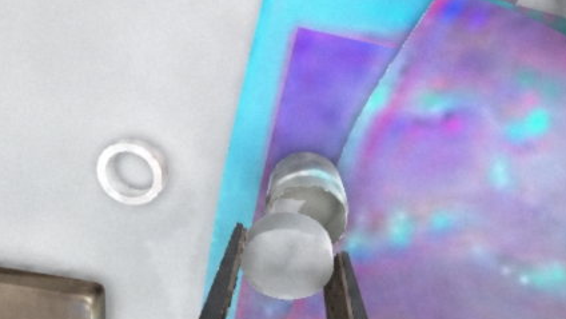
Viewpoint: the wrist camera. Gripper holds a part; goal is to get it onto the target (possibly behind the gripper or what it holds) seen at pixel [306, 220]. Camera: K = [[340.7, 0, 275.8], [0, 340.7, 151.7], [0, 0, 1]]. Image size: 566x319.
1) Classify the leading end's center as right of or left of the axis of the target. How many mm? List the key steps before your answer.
Leading end at (287, 246), target at (306, 220)
Gap along the axis ≈ 6.1 mm
Pushed straight on, it lands at (287, 240)
Its miss has a component of 19.2 px left
Scale that way ≈ 1.74 px/mm
Offset = 19.2 / 1.74 = 11.0 mm
Final answer: 11.0 mm left

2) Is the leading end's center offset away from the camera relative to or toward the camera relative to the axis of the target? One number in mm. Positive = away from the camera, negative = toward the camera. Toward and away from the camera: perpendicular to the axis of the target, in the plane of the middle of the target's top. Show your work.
Leading end at (287, 246), target at (306, 220)
Gap along the axis ≈ 6.1 mm
Pushed straight on, it lands at (287, 240)
Its miss has a component of 20.6 px away from the camera
Scale that way ≈ 1.53 px/mm
Offset = 20.6 / 1.53 = 13.5 mm
Final answer: 13.5

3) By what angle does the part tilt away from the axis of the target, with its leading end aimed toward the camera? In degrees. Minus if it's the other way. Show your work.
If it were straight, the part would be seen about 33° from end-on
It's seen about 42° from end-on
Its rear end leans 42 - 33 = 9° away from the camera, so its leading end points toward the camera
Final answer: 9
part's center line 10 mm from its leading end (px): (286, 259)
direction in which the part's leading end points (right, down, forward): [0.07, -0.44, 0.90]
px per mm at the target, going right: 1.8
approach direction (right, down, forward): [0.06, -0.31, 0.95]
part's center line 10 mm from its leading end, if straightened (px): (286, 257)
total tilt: 8°
